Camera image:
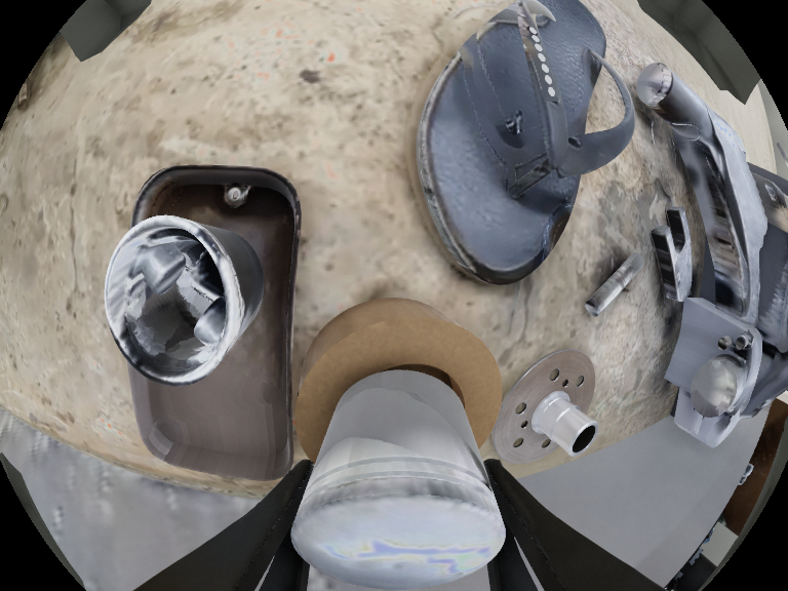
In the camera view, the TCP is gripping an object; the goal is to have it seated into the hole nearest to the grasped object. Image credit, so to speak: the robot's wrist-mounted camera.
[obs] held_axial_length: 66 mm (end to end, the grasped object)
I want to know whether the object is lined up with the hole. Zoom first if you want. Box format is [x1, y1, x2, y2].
[250, 270, 570, 590]
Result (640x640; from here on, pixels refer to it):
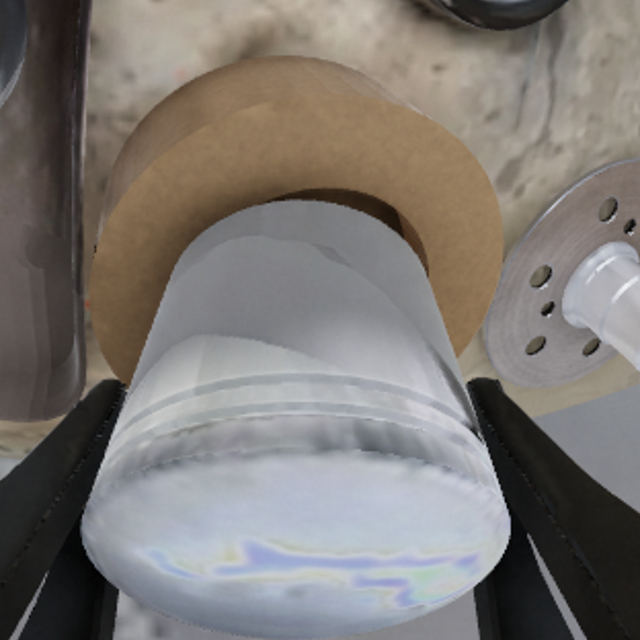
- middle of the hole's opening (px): (312, 305)
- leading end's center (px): (298, 319)
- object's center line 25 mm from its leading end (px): (300, 401)
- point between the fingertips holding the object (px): (297, 410)
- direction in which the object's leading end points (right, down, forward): [0.01, -0.21, 0.98]
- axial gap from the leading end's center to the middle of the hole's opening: 8.5 mm
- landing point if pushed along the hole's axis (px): (290, 297)
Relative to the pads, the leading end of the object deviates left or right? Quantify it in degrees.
0°
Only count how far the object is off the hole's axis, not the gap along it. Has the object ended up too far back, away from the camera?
No
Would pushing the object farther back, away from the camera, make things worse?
No
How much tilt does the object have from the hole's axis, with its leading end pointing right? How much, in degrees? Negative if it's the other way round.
12
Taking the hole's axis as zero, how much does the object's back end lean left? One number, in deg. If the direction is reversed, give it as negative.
12
